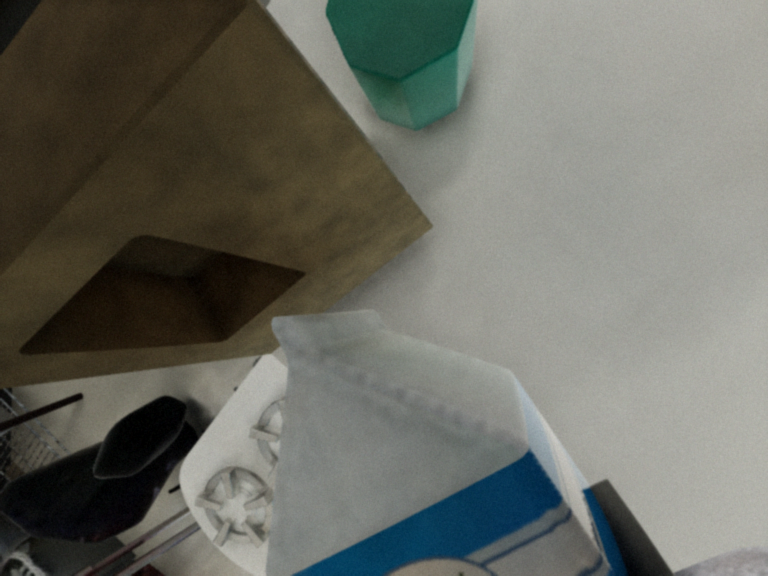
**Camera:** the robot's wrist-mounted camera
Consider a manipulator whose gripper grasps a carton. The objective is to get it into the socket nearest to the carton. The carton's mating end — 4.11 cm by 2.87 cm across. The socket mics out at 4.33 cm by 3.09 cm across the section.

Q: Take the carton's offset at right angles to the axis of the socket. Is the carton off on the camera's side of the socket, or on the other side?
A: the camera's side
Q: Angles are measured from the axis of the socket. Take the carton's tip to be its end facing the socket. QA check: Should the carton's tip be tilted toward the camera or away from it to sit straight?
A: The tip should be tilted 4.4° away from the camera.
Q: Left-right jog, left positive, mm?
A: 22.1 mm
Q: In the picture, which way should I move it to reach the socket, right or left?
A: left
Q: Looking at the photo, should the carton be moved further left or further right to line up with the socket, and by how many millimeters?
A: Further left, 22.1 mm
